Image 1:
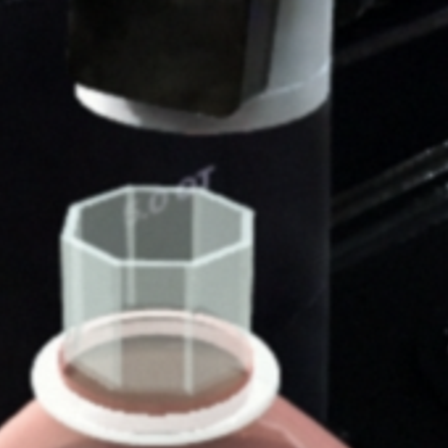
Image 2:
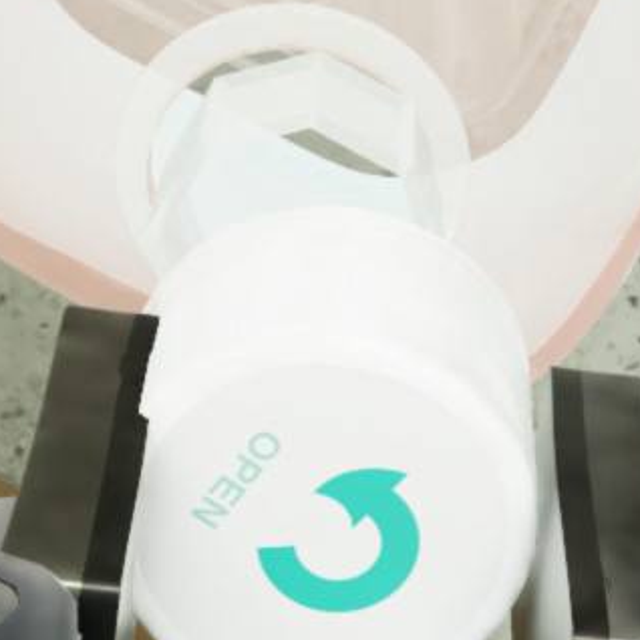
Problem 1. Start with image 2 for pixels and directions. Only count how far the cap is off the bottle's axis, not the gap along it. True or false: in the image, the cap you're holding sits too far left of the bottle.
False
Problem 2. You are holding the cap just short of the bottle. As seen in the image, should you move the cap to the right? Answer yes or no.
No
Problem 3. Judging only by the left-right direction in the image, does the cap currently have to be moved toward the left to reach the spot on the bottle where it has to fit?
Yes
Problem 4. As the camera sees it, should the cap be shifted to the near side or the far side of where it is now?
the near side
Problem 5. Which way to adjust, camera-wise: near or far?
Near.
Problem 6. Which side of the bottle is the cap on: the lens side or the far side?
the far side
